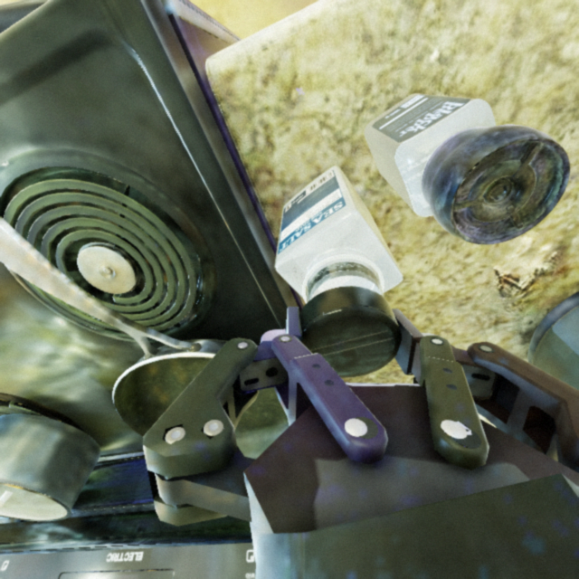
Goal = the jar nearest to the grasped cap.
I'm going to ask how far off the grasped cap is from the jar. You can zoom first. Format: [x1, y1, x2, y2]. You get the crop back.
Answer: [260, 240, 430, 410]
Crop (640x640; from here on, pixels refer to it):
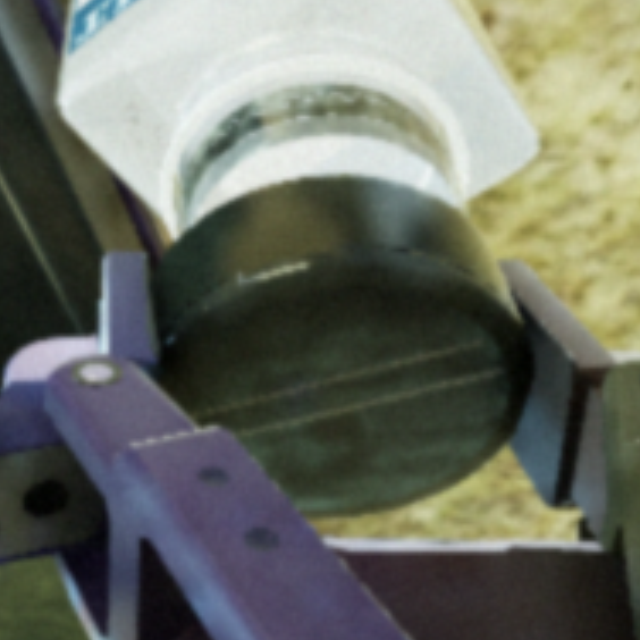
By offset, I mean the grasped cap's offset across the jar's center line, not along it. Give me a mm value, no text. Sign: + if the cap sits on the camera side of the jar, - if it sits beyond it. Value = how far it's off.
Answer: 2
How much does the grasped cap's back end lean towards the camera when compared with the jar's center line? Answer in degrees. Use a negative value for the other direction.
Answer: -1
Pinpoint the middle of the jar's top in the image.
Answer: [323, 246]
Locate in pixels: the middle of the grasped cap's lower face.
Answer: [318, 312]
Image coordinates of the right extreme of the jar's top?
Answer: [471, 220]
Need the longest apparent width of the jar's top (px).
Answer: 292 px
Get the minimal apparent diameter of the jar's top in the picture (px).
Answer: 217 px
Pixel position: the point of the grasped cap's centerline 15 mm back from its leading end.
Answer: [333, 385]
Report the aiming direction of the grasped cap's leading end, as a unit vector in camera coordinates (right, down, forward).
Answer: [0.02, -0.61, 0.80]
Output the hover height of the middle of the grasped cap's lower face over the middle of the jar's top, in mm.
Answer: 18 mm
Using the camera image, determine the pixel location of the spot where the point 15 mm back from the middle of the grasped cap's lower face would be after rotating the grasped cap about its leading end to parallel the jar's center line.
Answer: [331, 384]
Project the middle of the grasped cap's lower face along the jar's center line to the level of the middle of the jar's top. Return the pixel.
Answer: [305, 239]
